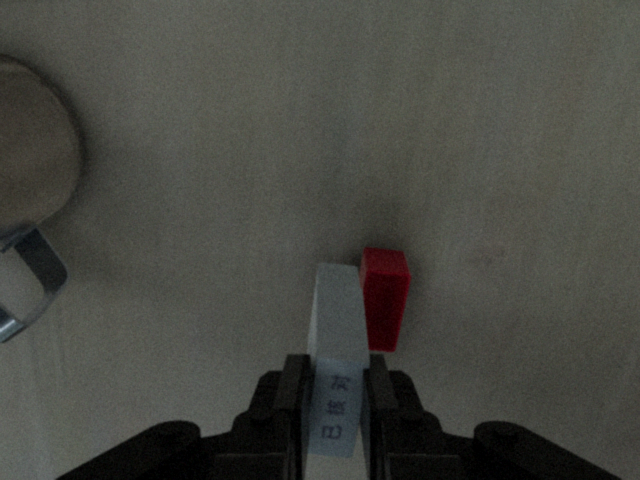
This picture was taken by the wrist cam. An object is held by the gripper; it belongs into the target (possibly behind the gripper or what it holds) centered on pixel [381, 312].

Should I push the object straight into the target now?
Not yet. Tilt the object's back end 2 degrees away from the camera, pivoting on its leading end. Move the object 19 mm right and 8 mm away from the camera. Then slide it straight in.
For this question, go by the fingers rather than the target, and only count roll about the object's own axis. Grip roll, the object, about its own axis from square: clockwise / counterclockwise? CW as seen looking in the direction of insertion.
clockwise
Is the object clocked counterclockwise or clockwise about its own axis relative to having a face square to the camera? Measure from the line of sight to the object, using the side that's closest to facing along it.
clockwise
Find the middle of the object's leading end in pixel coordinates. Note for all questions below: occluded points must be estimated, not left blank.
(332, 303)
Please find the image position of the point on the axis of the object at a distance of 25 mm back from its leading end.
(333, 338)
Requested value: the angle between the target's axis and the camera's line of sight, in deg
32
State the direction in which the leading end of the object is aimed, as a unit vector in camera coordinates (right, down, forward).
[0.01, -0.37, 0.93]
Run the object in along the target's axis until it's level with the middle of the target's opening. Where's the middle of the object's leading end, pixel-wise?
(332, 300)
